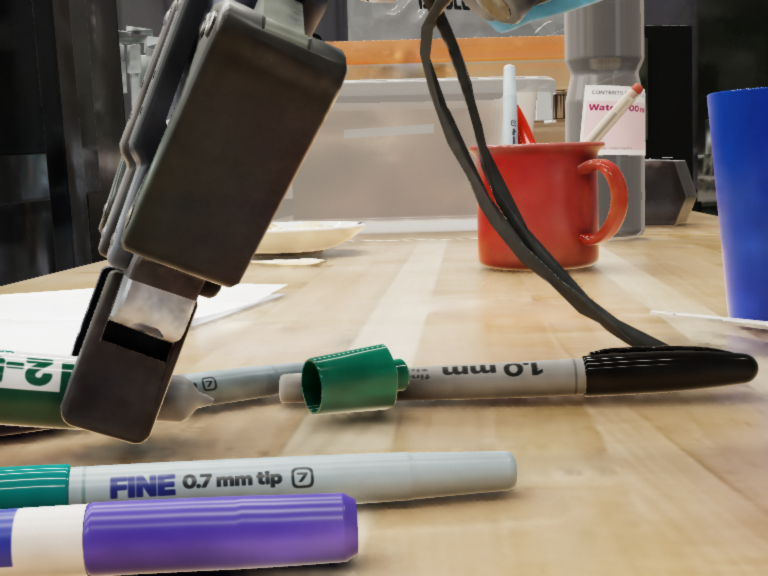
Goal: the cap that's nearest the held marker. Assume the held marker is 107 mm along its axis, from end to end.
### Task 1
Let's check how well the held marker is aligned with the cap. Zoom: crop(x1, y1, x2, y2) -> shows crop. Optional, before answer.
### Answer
crop(120, 260, 360, 500)
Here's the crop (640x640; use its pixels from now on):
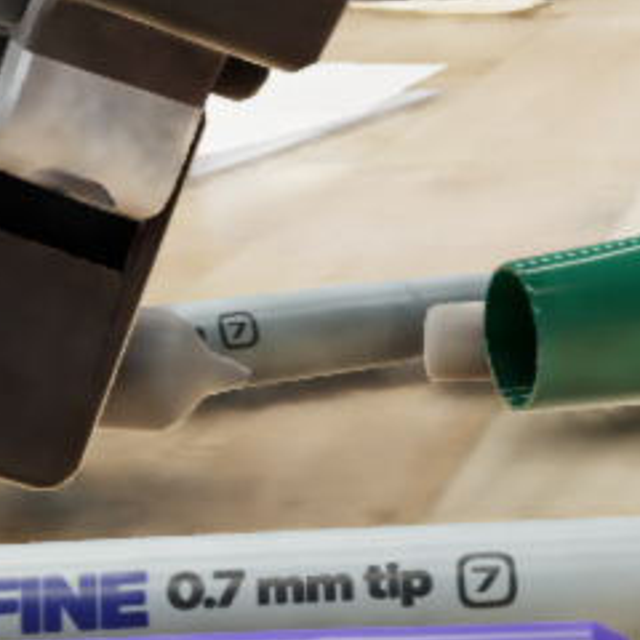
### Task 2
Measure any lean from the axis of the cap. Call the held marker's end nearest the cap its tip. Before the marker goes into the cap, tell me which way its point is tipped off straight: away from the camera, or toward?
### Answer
Toward
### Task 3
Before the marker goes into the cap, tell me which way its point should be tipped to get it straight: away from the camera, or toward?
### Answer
Away
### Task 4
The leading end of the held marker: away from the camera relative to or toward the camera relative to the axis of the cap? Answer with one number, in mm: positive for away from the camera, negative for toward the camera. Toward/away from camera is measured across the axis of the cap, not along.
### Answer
-4.7
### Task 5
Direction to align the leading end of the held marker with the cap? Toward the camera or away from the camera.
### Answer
Away
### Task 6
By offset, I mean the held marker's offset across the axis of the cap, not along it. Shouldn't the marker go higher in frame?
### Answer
Yes
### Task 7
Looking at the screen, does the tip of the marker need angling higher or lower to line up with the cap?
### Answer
Higher
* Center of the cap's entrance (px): [511, 337]
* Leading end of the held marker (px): [249, 376]
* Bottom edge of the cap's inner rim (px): [518, 406]
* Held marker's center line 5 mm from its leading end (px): [197, 371]
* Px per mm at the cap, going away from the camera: 3.6
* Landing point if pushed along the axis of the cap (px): [529, 344]
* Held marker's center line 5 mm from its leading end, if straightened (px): [198, 382]
